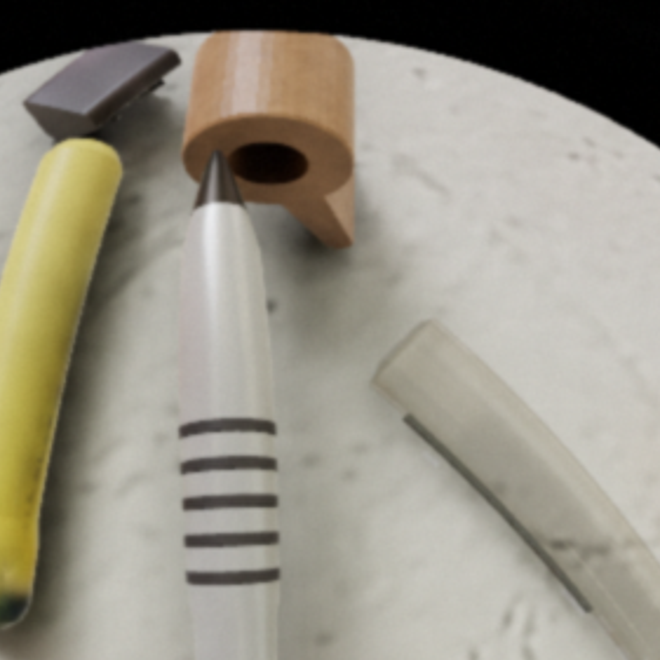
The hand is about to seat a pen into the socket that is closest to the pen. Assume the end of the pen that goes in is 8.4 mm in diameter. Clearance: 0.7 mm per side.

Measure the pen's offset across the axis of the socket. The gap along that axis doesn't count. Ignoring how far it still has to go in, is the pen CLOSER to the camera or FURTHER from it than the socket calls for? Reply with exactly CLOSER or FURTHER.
CLOSER
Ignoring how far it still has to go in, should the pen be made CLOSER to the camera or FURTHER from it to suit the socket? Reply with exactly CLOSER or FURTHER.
FURTHER
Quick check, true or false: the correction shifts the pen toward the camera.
False
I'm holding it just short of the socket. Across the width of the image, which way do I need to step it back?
To the right.
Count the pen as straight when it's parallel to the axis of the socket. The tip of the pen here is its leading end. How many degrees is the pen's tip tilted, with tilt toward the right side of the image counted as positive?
-5°
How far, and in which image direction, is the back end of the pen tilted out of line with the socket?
5° to the right
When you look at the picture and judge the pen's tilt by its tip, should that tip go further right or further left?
The tip should go further right.
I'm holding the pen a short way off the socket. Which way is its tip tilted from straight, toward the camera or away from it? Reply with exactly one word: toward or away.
toward
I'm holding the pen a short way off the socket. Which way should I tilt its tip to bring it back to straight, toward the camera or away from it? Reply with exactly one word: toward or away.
away
